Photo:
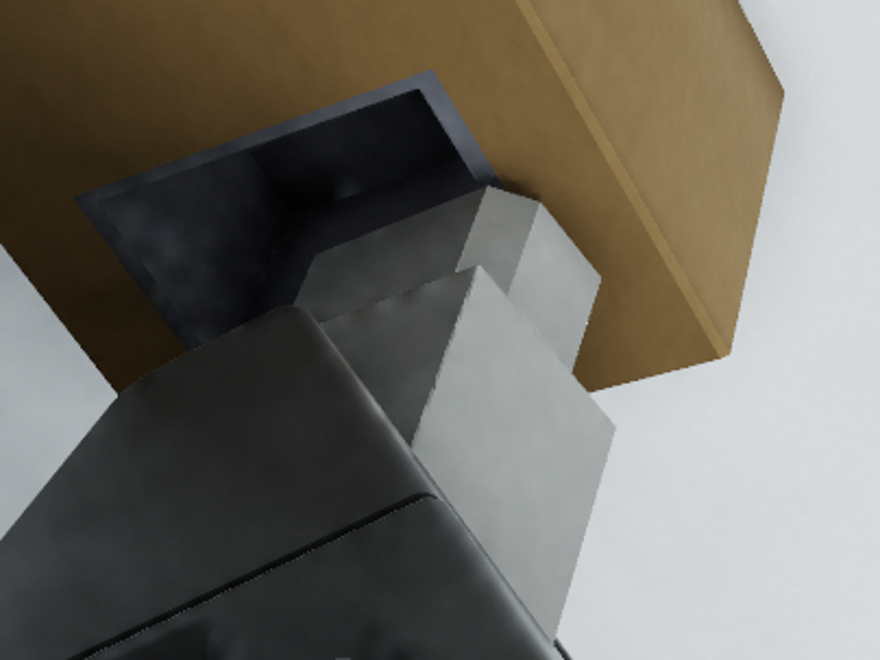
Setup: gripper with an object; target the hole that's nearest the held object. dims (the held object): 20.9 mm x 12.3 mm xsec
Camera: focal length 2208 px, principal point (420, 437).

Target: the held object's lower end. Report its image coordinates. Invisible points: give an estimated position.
(442, 271)

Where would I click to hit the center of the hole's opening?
(312, 238)

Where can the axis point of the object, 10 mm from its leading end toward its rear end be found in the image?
(392, 400)

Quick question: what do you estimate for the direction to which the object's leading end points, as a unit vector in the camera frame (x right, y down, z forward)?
[0.27, -0.72, 0.64]

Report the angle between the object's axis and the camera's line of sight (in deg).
46°

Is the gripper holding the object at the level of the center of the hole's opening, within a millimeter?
Yes

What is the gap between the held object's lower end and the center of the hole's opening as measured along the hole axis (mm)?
1 mm

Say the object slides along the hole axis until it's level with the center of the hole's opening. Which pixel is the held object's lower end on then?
(445, 261)

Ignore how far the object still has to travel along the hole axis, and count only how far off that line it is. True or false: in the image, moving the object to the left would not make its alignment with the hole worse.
True

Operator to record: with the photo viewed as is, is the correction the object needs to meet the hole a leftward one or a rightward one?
Leftward

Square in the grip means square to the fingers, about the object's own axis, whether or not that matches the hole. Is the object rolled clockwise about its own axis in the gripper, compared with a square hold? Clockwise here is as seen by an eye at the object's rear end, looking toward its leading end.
No

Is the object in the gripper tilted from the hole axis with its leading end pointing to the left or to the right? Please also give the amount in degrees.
0°

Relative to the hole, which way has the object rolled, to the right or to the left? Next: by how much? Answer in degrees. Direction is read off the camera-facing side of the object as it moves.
Left, 7°

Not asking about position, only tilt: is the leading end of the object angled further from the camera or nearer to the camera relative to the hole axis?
Nearer

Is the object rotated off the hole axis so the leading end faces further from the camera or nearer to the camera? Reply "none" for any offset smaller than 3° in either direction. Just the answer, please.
Nearer
